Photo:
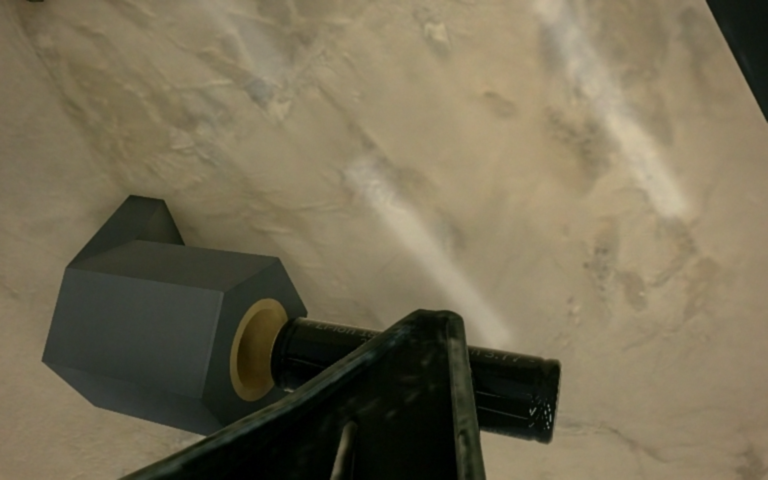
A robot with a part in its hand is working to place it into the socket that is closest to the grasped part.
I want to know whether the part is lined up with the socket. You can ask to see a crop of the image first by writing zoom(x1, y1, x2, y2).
zoom(180, 90, 570, 480)
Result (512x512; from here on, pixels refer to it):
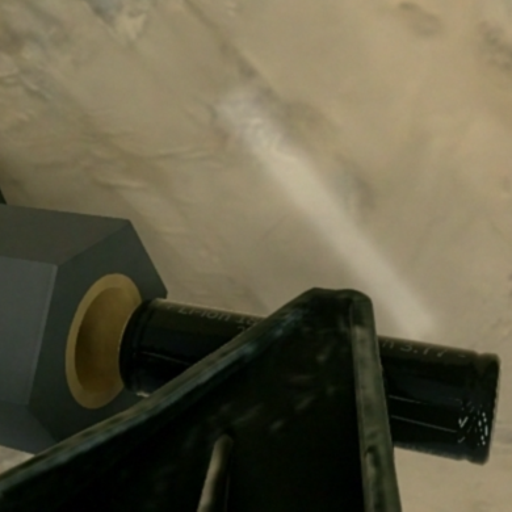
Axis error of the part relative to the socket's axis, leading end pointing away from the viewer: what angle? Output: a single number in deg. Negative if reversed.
-3
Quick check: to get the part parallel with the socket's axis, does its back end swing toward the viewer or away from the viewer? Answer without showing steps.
Toward
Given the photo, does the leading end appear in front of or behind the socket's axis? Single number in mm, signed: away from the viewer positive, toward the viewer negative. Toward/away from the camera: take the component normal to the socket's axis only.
6.2
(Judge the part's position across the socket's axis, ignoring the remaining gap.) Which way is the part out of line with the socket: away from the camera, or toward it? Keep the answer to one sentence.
It is out of line away from the camera.
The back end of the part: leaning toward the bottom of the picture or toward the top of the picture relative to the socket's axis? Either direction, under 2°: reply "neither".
neither
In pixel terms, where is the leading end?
(137, 343)
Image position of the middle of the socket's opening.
(107, 340)
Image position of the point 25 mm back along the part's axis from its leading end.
(258, 367)
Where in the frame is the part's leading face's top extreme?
(148, 296)
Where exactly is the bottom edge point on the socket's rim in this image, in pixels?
(95, 395)
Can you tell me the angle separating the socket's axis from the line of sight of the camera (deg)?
58
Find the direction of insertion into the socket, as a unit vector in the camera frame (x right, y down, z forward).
[-0.92, -0.09, 0.38]
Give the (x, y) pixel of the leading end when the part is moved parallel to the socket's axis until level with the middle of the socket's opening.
(124, 341)
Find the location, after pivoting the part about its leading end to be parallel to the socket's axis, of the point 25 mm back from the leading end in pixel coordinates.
(256, 366)
